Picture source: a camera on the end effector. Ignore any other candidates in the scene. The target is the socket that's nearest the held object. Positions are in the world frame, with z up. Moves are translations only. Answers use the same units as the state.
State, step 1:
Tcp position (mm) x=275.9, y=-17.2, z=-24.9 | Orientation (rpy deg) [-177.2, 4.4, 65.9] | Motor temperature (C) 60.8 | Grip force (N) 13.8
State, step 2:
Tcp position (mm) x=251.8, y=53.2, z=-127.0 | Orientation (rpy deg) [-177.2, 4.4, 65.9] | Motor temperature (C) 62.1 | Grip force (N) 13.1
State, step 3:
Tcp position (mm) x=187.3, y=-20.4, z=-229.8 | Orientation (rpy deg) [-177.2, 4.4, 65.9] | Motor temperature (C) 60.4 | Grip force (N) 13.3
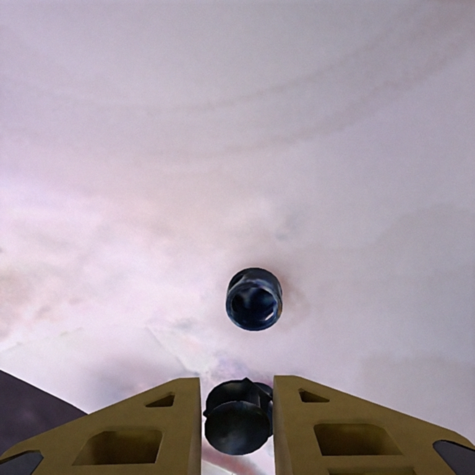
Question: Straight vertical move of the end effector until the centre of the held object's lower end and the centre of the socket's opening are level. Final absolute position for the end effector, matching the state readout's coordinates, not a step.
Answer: x=187.3, y=-20.4, z=-266.8
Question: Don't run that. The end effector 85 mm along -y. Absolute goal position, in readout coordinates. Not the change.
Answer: x=187.3, y=-105.4, z=-229.8
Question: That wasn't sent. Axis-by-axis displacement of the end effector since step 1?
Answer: x=-88.6, y=-3.2, z=-204.9
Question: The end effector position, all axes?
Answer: x=187.3, y=-20.4, z=-229.8
